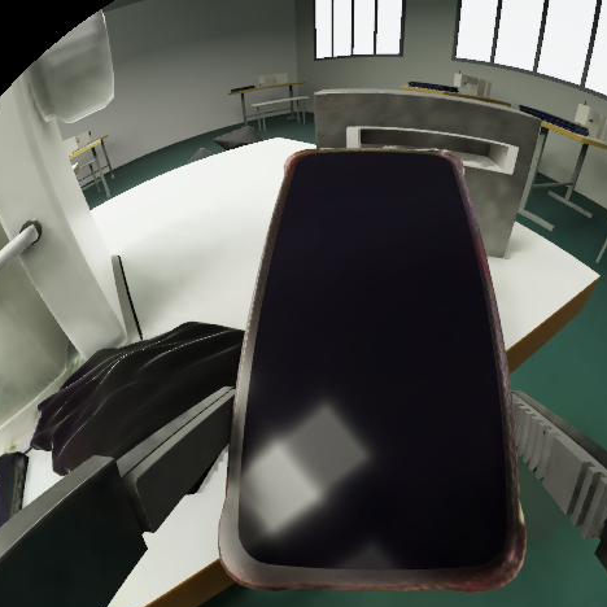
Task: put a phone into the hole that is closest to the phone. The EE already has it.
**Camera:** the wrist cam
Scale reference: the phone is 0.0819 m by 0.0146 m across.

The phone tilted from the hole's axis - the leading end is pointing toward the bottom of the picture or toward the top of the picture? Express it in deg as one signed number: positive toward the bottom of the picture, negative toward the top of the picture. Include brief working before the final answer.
Leading end at [374, 157]
50 mm back along its center line: [374, 218]
If it were straight, that would be at [372, 188]
The difference has a component of 32.0 px toward the bottom of the picture
At about 2.3 px/mm, that's 32.0 / 2.3 = 13.9 mm
Its tail end leans asin(13.9 / 50) = 16° that way, so its leading end points toward the top of the picture
Answer: -16
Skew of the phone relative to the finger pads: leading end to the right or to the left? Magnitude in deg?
0°
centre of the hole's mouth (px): [434, 146]
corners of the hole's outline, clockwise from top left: [358, 128], [508, 146], [503, 171], [357, 155]
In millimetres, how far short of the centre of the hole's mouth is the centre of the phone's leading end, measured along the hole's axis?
Can't tell exactly when looking along the axis: about 10 to 32 mm. A side view would help.
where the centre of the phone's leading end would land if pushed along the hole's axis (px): [374, 147]
